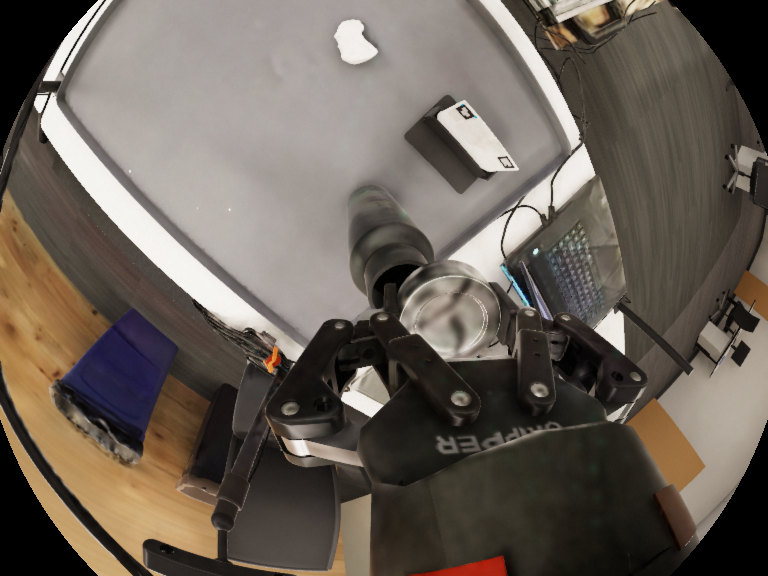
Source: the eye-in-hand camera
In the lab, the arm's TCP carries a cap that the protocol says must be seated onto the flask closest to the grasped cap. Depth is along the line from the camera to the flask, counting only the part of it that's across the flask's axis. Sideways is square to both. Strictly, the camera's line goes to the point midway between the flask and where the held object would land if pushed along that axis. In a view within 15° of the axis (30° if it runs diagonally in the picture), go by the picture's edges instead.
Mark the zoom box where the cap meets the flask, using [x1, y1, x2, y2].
[340, 160, 550, 370]
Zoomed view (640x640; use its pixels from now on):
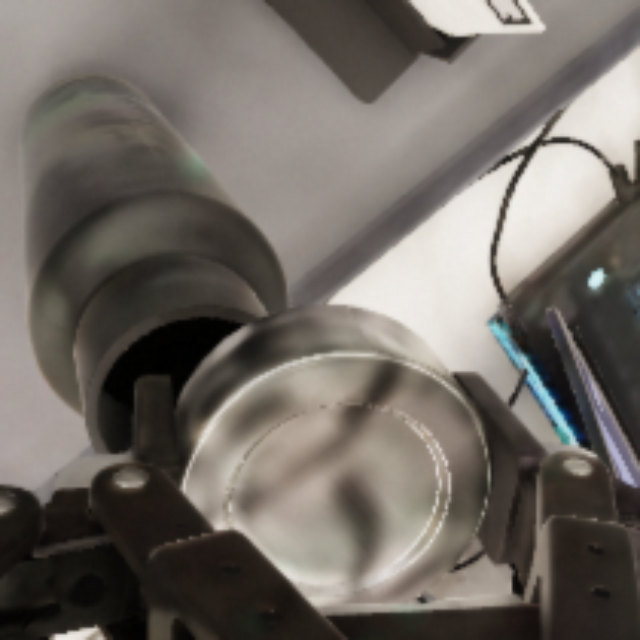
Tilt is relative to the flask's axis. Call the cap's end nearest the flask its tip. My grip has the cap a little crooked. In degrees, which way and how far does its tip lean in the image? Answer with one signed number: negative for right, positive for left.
-6.0°
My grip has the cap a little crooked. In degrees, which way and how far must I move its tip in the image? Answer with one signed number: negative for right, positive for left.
6.0°
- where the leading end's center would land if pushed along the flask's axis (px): [275, 371]
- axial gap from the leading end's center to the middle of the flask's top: 29 mm
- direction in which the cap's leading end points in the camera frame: [0.01, -0.43, 0.90]
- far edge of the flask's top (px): [237, 484]
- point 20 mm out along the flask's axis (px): [215, 457]
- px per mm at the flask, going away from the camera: 3.8
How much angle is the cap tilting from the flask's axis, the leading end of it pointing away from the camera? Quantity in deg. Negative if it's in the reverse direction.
+7.5
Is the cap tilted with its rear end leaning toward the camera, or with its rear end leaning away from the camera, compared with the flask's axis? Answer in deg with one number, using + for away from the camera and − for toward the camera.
-7.5
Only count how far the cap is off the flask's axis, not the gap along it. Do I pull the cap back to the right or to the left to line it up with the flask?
left
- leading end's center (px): [316, 442]
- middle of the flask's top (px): [195, 407]
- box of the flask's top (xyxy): [84, 304, 301, 496]
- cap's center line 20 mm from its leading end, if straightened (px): [352, 504]
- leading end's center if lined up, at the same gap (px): [225, 482]
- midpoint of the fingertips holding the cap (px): [306, 408]
